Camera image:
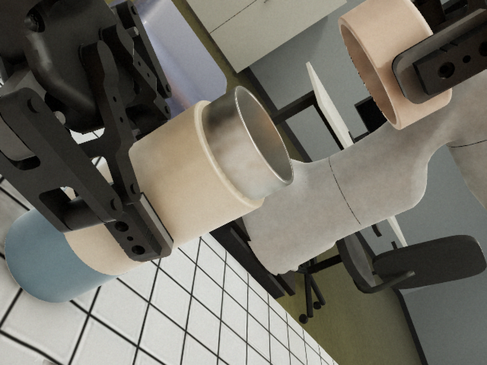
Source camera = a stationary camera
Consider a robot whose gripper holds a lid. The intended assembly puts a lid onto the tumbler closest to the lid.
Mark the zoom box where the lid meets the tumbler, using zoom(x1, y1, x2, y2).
zoom(180, 0, 440, 260)
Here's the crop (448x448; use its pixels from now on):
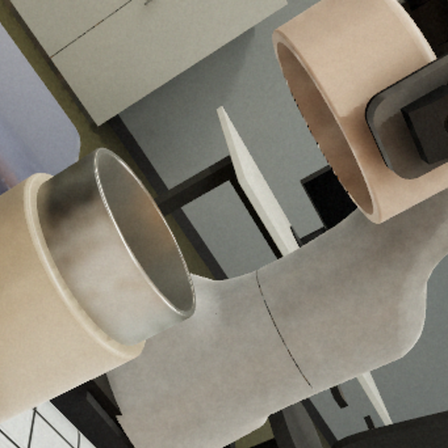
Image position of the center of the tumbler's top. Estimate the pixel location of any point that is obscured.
[149, 231]
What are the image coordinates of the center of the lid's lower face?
[323, 130]
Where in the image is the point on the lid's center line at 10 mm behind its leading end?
[355, 111]
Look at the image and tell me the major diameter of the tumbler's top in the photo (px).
193 px
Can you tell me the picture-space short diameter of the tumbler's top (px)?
47 px
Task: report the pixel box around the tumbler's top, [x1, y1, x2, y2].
[94, 146, 197, 316]
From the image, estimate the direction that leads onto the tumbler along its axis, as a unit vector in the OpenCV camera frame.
[-0.83, 0.44, 0.35]
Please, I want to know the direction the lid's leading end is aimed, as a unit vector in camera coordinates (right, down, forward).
[-0.84, 0.47, 0.26]
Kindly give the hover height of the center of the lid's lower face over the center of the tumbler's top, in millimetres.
55.8 mm
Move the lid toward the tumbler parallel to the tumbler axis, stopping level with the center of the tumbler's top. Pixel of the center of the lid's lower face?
[161, 222]
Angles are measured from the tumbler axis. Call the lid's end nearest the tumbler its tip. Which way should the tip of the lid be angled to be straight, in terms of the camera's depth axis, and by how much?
Away from the camera, 5°
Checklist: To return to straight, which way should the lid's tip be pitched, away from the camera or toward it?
The tip should be pitched 5° away from the camera.
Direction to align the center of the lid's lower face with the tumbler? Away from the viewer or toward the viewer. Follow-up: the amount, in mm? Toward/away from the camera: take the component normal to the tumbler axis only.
Toward, 19.7 mm
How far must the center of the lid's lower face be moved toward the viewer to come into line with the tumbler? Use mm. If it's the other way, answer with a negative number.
19.7
